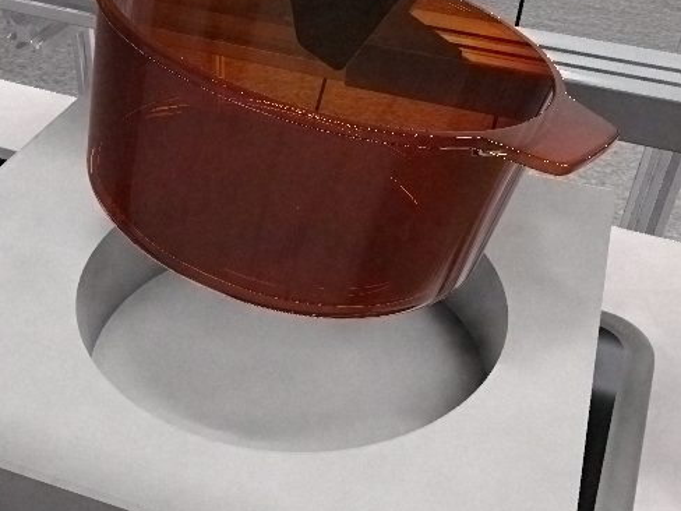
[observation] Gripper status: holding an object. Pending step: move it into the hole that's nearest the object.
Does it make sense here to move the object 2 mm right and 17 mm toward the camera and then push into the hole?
Not yet. Tilt the object's top 12° left and 4° toward the camera, pivoting on its lower end. Then make that move, and slide it straight in.
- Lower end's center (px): [284, 199]
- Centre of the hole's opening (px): [291, 285]
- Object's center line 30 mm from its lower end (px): [322, 62]
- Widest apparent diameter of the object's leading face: 392 px
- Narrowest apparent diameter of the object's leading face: 198 px
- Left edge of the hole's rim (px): [80, 277]
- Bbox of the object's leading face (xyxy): [90, 106, 470, 325]
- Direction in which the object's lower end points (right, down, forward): [-0.22, 0.79, 0.58]
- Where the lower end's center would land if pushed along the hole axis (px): [283, 232]
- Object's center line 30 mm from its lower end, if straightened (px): [289, 62]
